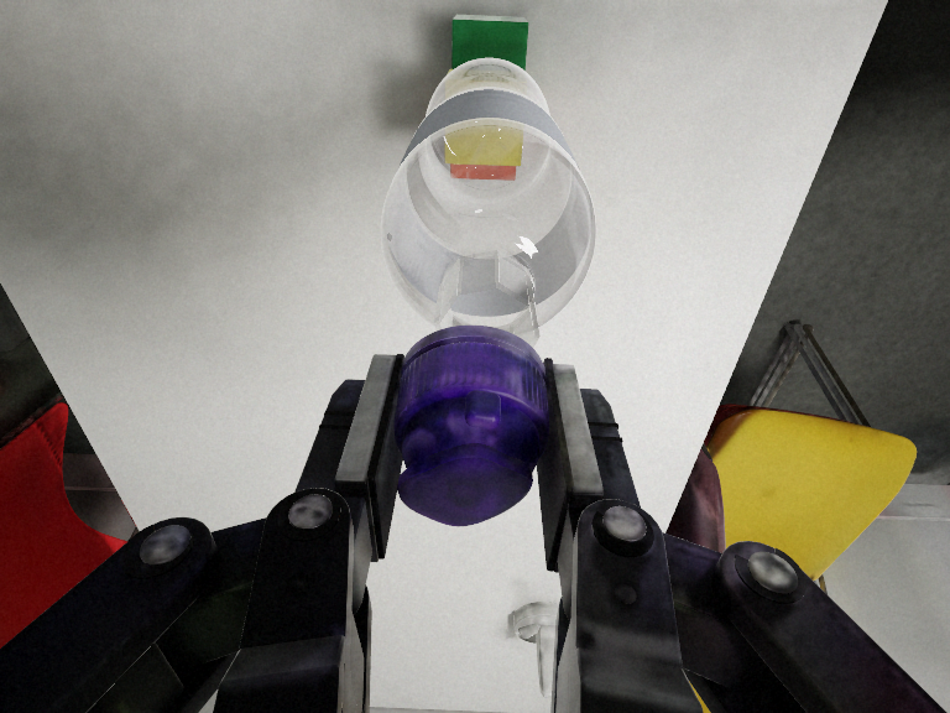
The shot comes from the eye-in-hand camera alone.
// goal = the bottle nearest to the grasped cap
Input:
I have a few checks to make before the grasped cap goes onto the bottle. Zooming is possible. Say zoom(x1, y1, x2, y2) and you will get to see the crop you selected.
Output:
zoom(320, 230, 680, 590)
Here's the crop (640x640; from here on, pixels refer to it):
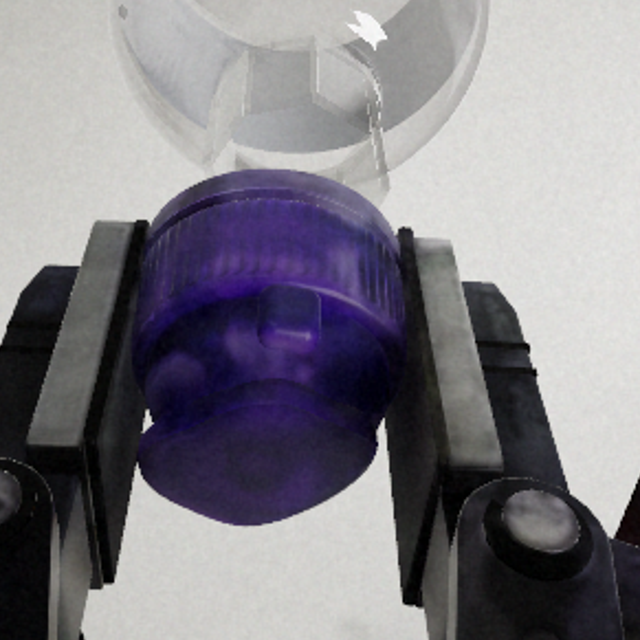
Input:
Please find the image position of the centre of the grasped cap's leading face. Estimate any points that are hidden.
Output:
[271, 265]
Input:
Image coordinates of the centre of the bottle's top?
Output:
[297, 178]
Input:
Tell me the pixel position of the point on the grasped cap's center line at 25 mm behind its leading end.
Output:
[263, 441]
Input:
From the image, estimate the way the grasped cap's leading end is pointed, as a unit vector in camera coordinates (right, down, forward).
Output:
[0.03, -0.70, 0.72]
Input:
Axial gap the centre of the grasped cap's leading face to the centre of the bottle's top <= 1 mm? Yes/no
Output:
no
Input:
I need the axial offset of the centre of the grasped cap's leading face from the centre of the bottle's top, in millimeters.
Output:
19 mm
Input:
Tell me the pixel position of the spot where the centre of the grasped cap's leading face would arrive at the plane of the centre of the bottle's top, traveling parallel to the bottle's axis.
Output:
[274, 179]
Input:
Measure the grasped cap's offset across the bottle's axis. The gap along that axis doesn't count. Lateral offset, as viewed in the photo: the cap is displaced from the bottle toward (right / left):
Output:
Left
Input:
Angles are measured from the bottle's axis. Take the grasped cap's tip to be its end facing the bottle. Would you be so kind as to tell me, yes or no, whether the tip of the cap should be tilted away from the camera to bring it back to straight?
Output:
Yes
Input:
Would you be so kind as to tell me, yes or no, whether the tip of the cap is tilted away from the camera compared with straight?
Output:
No
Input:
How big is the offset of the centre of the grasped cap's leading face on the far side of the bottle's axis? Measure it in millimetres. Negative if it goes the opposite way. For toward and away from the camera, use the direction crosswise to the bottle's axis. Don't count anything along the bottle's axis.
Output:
0
